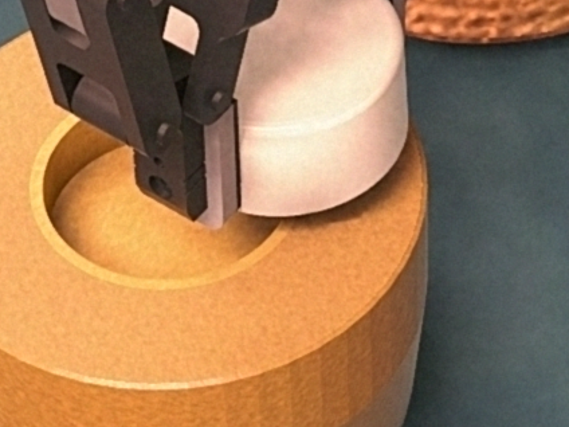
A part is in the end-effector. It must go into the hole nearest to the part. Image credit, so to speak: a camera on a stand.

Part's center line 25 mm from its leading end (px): (277, 45)
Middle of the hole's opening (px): (167, 182)
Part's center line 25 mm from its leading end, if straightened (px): (281, 48)
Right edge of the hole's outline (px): (292, 175)
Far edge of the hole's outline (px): (163, 90)
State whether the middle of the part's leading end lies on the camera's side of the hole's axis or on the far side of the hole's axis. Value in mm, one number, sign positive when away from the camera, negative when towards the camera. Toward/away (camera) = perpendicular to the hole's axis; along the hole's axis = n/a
5
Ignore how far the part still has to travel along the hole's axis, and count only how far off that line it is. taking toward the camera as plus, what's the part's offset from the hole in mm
-5 mm
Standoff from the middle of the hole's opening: 11 mm
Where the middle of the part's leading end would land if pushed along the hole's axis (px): (286, 158)
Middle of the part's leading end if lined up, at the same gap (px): (165, 151)
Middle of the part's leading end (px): (284, 126)
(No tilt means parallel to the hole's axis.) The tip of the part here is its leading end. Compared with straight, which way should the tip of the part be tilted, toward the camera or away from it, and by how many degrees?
Away from the camera, 2°
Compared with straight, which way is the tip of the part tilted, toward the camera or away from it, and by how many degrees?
Toward the camera, 2°
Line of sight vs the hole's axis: 41°
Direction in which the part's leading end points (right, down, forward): [0.04, 0.67, 0.74]
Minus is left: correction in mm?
-27 mm
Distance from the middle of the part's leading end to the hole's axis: 27 mm
